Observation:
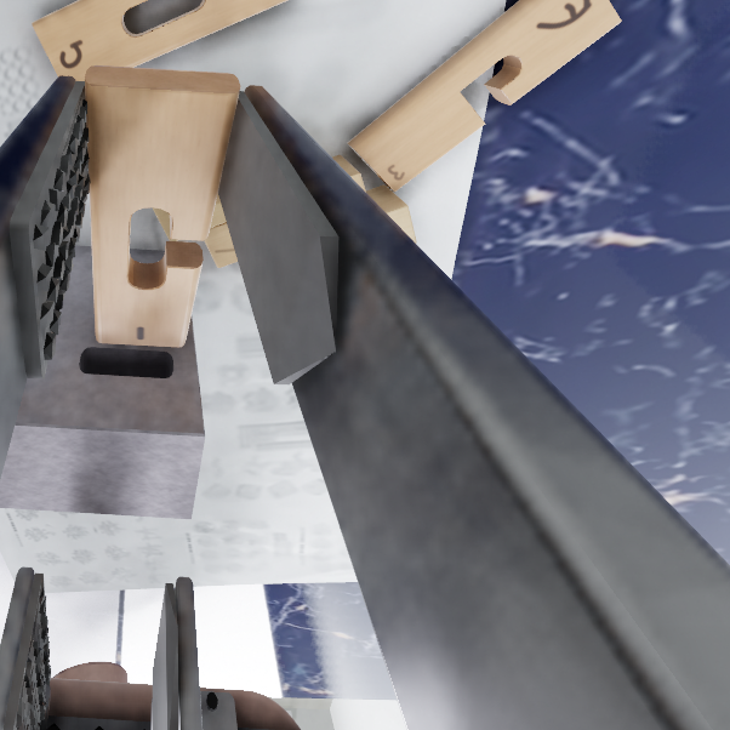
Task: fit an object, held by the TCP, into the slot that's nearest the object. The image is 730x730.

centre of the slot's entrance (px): [126, 362]
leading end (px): [140, 332]
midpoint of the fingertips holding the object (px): [157, 139]
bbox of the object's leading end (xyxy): [95, 318, 186, 348]
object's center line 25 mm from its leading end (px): [144, 286]
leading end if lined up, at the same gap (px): [128, 336]
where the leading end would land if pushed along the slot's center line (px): [139, 358]
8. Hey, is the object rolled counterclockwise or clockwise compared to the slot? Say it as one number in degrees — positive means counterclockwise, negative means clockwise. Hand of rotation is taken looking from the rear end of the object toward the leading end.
+0.7
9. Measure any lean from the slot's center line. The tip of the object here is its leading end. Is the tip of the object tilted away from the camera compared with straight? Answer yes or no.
yes
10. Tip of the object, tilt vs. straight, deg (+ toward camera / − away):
-15.3°
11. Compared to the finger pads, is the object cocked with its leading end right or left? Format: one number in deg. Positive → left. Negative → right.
0.0
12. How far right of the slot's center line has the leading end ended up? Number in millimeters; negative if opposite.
+4
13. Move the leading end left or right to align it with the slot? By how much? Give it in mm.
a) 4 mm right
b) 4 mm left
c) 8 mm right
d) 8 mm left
b
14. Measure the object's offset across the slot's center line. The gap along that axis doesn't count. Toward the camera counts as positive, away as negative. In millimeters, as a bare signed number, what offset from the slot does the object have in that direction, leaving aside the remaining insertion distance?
-2
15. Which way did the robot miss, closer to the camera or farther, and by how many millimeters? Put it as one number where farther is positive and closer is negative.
+2 mm
